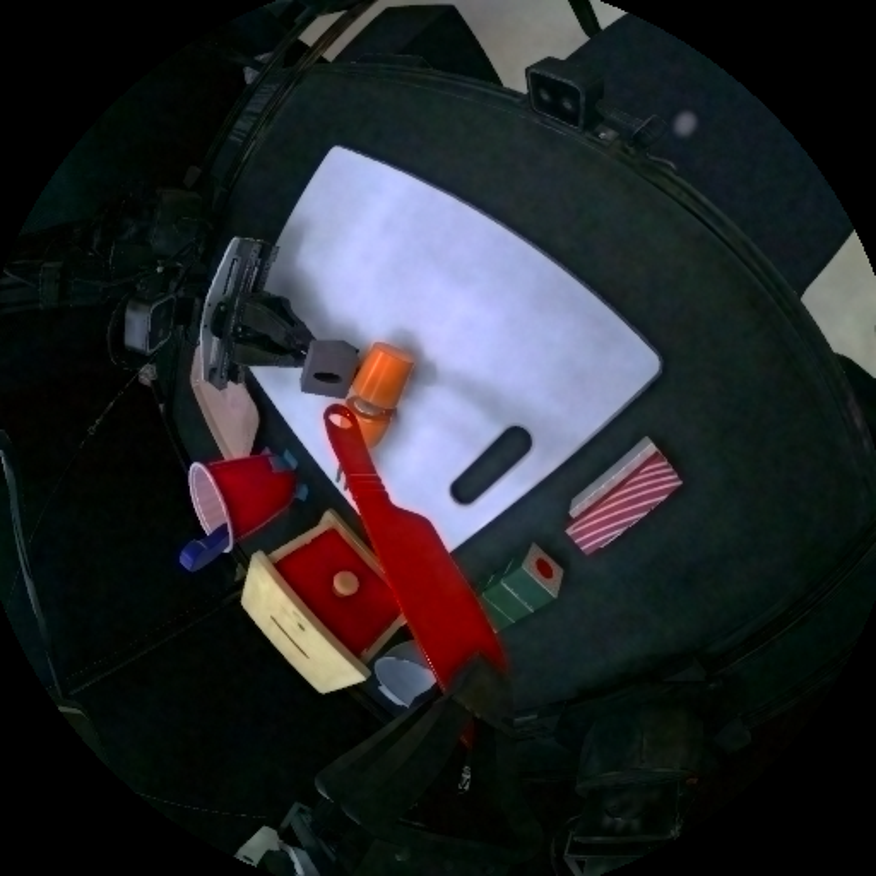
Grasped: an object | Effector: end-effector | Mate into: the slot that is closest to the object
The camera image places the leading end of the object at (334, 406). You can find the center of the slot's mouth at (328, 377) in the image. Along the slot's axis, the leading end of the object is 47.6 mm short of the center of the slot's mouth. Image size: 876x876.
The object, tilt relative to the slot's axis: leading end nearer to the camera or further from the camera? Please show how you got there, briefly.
If it were straight, the object would be seen about 34° from end-on
It's seen about 41° from end-on
Its back end leans 41 - 34 = 7° further from the camera, so its leading end points nearer to the camera
=> nearer
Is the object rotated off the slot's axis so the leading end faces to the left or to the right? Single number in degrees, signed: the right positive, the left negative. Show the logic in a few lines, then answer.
Leading end at (334, 406)
50 mm back along its center line: (358, 461)
If it were straight, that would be at (348, 456)
The difference has a component of 8.6 px to the right
At about 1.81 px/mm, that's 8.6 / 1.81 = 4.8 mm
Its back end leans asin(4.8 / 50) = 6° that way, so its leading end points to the left
=> -6
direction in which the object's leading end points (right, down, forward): [-0.48, -0.67, 0.57]
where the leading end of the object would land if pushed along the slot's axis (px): (326, 374)
